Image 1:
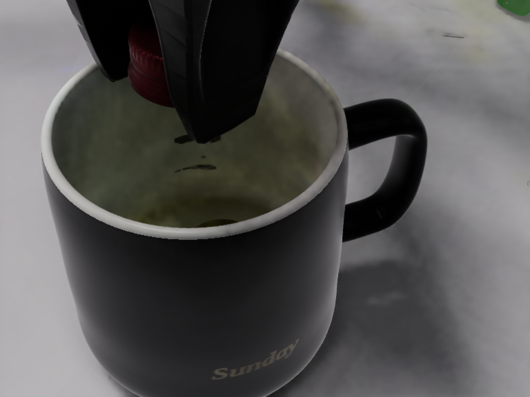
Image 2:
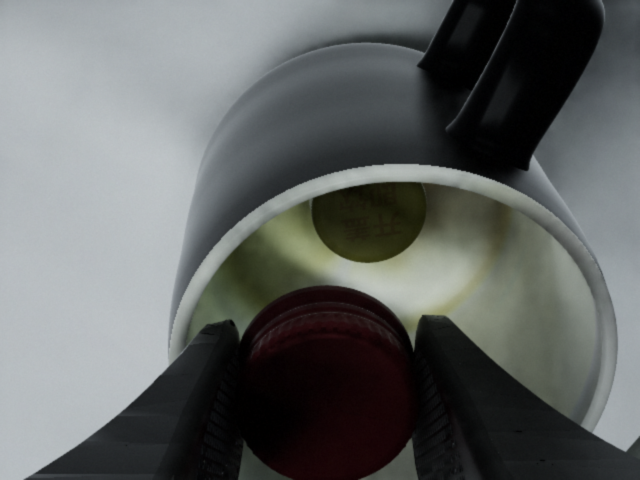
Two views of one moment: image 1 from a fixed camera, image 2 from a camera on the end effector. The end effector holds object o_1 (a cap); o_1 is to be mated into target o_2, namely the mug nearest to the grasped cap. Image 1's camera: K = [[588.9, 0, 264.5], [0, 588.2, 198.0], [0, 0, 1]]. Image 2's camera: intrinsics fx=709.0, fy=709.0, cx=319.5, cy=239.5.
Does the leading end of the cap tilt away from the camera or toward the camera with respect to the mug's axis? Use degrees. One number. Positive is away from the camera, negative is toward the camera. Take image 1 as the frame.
-2.6
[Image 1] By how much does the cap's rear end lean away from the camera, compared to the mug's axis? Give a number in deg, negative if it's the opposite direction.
2.6
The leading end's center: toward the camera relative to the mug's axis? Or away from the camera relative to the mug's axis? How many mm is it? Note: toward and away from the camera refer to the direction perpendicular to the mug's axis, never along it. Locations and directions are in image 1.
away, 13.4 mm
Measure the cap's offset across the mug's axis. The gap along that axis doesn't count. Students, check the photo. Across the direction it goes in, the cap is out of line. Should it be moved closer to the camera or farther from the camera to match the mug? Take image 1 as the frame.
Closer
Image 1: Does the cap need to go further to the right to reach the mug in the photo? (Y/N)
Y
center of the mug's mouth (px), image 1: (197,116)
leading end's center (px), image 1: (184,75)
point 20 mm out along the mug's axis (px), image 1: (192,53)
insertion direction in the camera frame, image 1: [-0.03, 0.67, 0.74]
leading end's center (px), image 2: (325,367)
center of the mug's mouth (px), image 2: (393,380)
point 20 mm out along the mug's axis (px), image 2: (407,457)
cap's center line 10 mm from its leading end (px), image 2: (327,399)
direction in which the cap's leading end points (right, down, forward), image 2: [-0.02, -0.33, 0.94]
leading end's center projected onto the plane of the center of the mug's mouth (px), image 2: (324,354)
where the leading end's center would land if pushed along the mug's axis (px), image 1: (185,86)
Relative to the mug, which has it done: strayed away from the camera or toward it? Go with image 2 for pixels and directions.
toward
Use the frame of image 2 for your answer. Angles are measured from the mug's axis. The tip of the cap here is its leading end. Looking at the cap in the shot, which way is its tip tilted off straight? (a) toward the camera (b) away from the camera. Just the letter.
b
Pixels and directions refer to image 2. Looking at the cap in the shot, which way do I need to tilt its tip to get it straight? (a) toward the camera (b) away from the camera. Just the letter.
a
